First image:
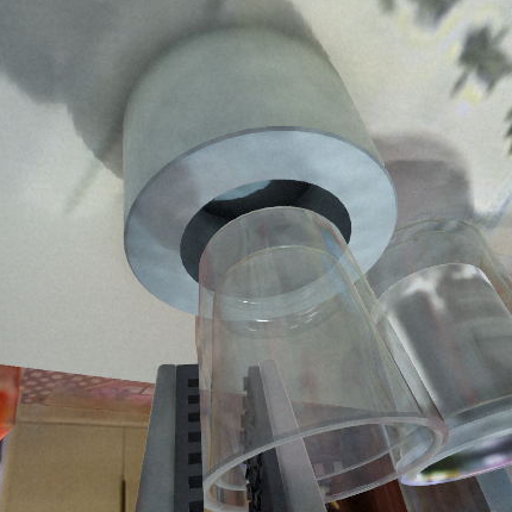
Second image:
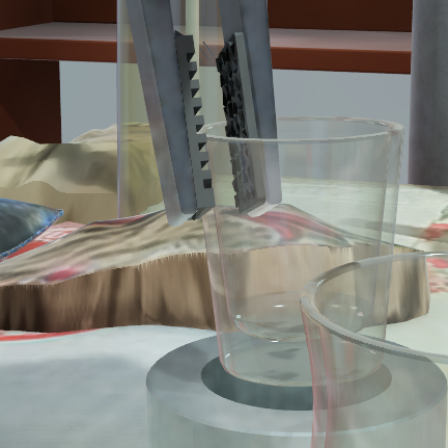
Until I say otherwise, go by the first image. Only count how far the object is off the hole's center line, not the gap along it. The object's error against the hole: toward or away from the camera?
Away
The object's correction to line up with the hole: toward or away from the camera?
Toward
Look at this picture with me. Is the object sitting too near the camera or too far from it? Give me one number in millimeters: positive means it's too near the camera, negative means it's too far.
-1.8 mm
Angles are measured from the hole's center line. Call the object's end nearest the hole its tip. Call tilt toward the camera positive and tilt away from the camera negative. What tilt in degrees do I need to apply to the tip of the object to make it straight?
+3°
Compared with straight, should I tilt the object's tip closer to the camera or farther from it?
Closer to the camera.
